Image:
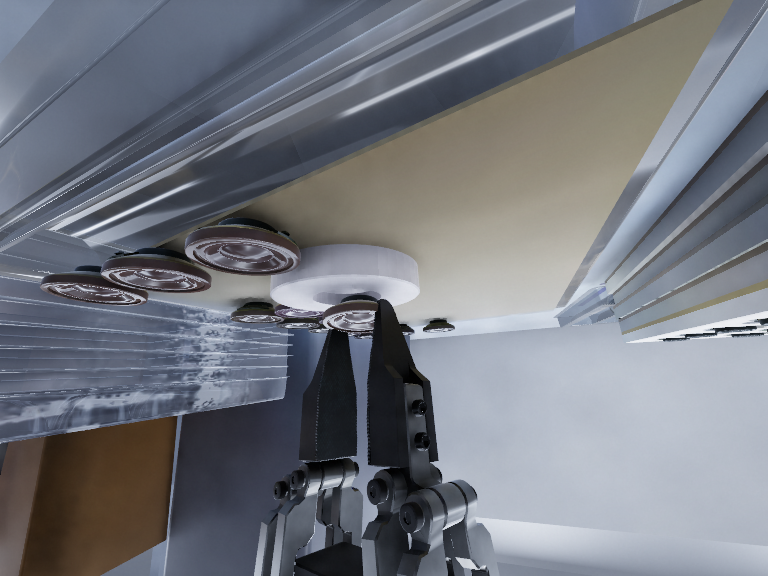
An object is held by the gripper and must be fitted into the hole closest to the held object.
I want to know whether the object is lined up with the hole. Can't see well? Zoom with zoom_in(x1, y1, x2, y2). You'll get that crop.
zoom_in(280, 230, 440, 390)
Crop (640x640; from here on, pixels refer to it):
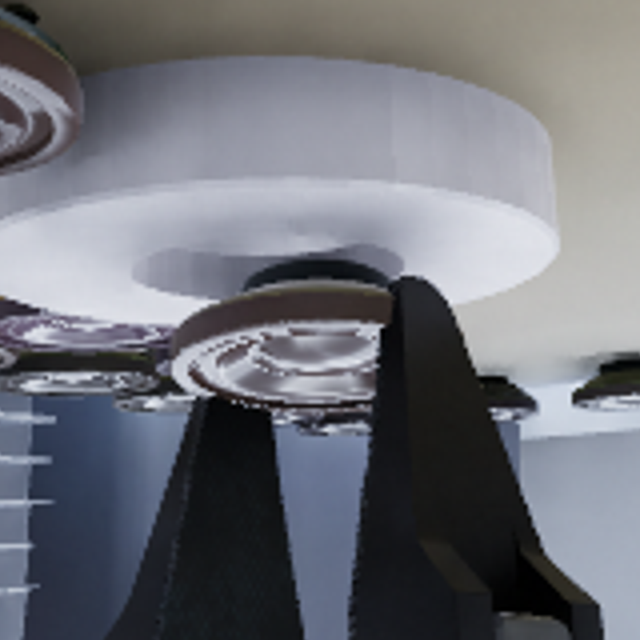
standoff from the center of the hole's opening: 3.2 mm
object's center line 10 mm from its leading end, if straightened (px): x=321, y=372
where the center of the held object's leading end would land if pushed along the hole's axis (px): x=317, y=259
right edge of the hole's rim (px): x=405, y=268
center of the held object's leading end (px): x=318, y=286
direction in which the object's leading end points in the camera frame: [-0.04, -0.91, 0.42]
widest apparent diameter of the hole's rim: 274 px
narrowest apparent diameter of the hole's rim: 64 px
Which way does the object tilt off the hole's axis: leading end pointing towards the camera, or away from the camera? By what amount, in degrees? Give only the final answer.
9° away
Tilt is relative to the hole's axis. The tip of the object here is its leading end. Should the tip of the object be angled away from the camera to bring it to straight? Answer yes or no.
no
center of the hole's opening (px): x=269, y=272
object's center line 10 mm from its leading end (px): x=319, y=368
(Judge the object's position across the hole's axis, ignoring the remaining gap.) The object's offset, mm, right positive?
5.7 mm
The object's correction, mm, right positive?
-5.7 mm
